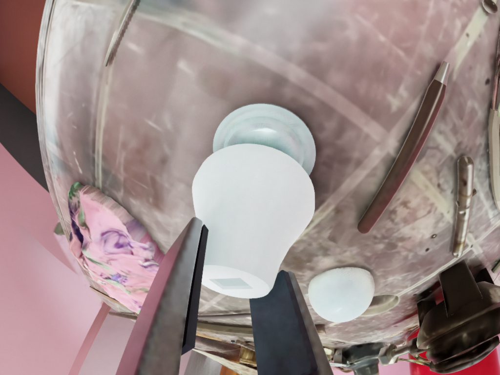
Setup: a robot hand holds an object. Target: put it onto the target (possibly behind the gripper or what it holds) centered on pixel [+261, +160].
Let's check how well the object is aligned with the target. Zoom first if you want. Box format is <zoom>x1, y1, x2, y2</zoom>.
<zoom>130, 80, 400, 350</zoom>
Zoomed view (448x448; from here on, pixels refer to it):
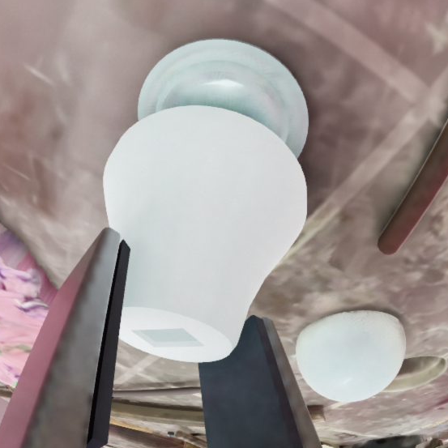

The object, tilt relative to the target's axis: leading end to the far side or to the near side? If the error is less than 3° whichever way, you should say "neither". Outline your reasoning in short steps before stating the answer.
Leading end at [206, 189]
30 mm back along its center line: [184, 274]
If it were straight, that would be at [184, 267]
The difference has a component of 7.4 px to the far side
At about 2.54 px/mm, that's 7.4 / 2.54 = 2.9 mm
Its tail end leans asin(2.9 / 30) = 6° that way, so its leading end points to the near side
Answer: Near side

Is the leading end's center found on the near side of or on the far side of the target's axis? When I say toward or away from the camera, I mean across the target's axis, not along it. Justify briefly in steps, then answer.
Leading end at [206, 189], target at [218, 133]
Gap along the axis ≈ 4.9 mm
Pushed straight on, it lands at [209, 179]
Its miss has a component of 46.8 px to the far side
Scale that way ≈ 2.85 px/mm
Offset = 46.8 / 2.85 = 16.4 mm
Answer: Far side

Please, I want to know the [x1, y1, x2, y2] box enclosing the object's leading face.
[113, 103, 305, 249]

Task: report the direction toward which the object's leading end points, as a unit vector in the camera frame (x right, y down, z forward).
[0.19, -0.66, 0.73]
